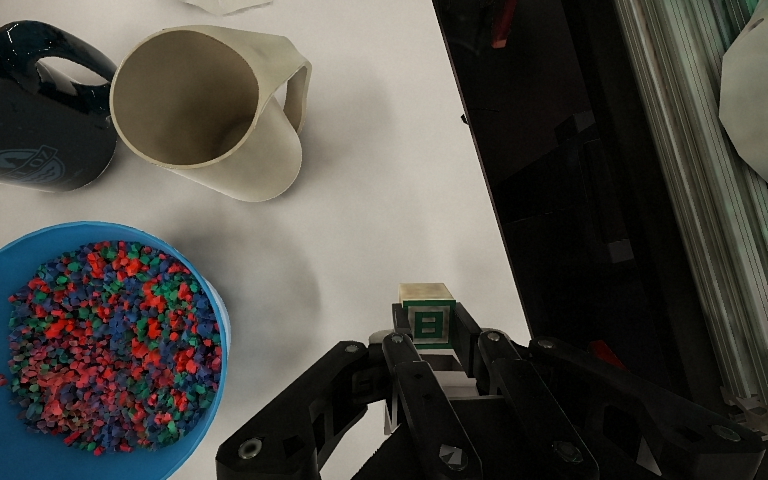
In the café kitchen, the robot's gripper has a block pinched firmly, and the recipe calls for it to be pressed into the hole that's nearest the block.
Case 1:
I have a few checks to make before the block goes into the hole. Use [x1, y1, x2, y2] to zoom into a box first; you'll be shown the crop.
[340, 290, 480, 430]
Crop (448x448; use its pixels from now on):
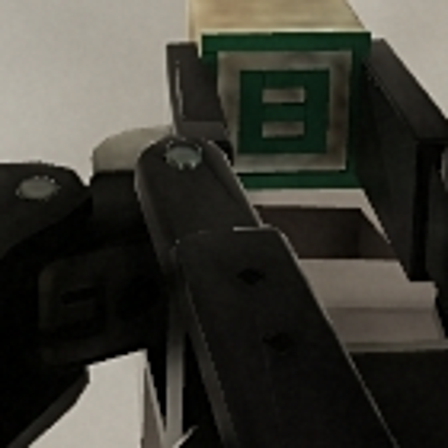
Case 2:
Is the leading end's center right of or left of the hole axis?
Left
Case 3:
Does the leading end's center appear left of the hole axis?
Yes
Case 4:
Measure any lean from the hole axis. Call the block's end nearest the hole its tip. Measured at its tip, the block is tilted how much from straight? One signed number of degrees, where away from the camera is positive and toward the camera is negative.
+15°
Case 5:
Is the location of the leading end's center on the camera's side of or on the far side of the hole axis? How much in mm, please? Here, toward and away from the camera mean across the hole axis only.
Camera's side, 9.2 mm
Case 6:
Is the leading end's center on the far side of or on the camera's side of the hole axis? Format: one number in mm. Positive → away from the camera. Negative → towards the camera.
-9.2
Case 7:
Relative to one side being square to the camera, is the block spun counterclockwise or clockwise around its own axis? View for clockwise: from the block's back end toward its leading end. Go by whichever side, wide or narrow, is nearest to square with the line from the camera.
Counterclockwise
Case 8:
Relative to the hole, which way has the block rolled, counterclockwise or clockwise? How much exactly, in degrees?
Counterclockwise, 1°
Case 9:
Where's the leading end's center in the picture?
(267, 147)
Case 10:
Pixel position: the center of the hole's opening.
(303, 230)
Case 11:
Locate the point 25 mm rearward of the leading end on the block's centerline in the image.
(271, 19)
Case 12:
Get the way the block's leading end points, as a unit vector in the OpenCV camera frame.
[0.00, 0.98, 0.20]
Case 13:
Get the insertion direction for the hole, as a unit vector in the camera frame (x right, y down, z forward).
[-0.03, 1.00, -0.06]
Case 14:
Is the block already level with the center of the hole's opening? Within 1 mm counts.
No
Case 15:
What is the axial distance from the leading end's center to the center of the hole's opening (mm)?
17.2 mm
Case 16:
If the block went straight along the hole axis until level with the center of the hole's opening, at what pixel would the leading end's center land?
(265, 244)
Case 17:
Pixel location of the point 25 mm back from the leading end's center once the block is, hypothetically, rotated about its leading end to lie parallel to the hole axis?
(270, 10)
